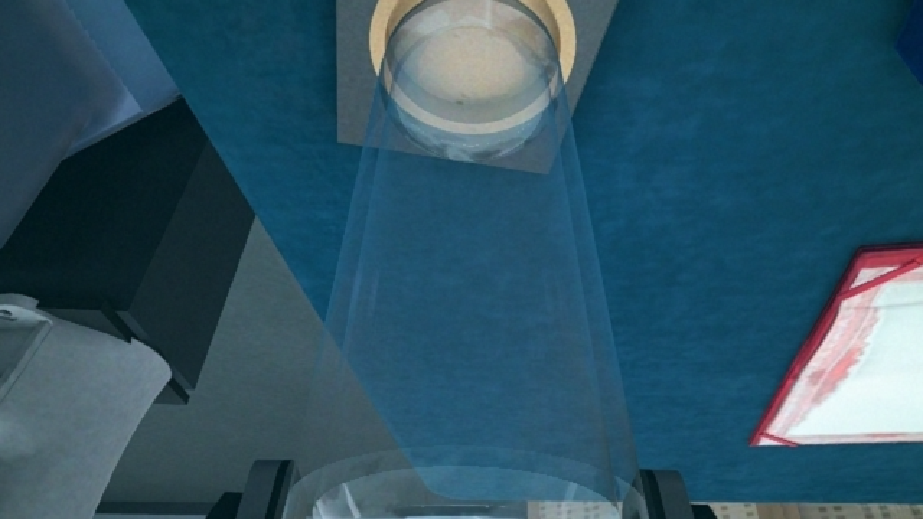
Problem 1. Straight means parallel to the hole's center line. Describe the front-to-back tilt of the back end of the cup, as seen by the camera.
Leaning toward the camera

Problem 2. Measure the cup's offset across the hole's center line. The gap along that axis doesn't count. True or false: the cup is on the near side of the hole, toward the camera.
False
